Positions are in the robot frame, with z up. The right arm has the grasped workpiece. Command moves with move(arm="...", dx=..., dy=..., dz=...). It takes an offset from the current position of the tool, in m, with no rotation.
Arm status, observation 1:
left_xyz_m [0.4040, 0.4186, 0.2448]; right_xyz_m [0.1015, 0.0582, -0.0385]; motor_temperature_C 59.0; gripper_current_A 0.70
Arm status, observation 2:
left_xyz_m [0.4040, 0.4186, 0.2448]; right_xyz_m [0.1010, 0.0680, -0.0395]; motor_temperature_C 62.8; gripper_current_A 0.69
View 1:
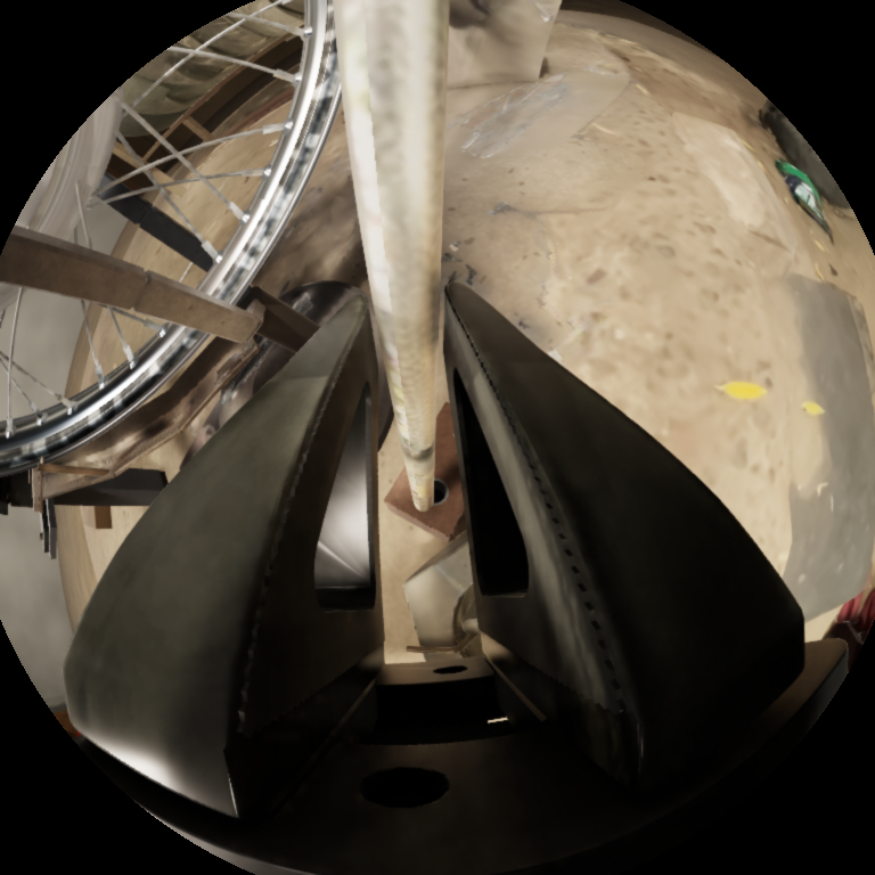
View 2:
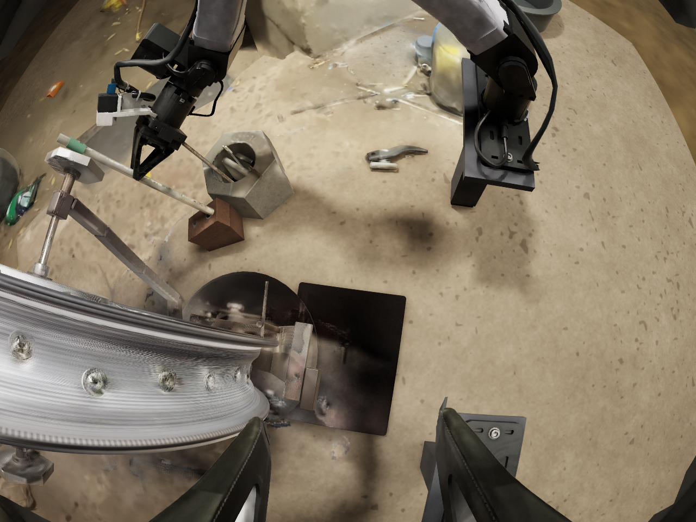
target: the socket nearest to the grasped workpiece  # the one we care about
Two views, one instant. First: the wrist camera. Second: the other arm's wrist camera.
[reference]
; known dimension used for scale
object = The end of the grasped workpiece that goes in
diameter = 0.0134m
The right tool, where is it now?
[0.1010, 0.0680, -0.0395]
